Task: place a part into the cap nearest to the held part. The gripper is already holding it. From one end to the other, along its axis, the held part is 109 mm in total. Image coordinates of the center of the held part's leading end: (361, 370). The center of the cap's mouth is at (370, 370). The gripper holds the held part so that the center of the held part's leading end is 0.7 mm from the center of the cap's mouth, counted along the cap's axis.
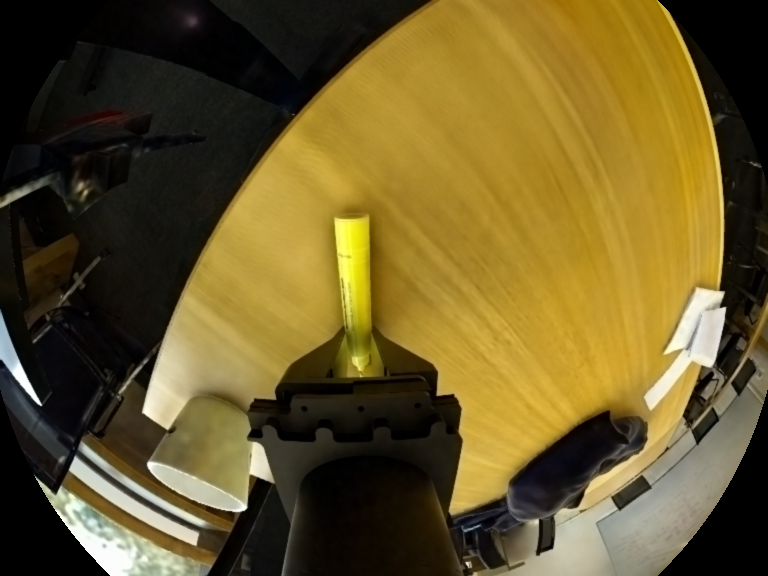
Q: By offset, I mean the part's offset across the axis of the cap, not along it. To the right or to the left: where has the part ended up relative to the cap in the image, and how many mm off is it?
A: To the left, 6 mm

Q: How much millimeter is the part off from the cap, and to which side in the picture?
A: 6 mm to the left

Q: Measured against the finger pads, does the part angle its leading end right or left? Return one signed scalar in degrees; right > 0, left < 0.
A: 1.8

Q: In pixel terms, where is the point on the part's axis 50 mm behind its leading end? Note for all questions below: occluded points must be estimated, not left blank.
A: (356, 311)

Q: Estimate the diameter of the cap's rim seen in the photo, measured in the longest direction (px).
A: 18 px

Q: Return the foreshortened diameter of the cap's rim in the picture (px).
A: 12 px

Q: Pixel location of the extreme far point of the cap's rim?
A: (369, 364)

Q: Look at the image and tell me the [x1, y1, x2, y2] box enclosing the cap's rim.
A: [361, 364, 379, 376]

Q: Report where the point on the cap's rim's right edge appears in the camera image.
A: (379, 369)

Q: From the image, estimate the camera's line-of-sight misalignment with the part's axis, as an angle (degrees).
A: 46.0 degrees

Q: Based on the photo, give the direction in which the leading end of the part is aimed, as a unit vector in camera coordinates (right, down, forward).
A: [0.01, 0.89, 0.45]

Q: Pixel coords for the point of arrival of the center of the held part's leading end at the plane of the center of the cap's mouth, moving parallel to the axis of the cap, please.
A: (361, 371)
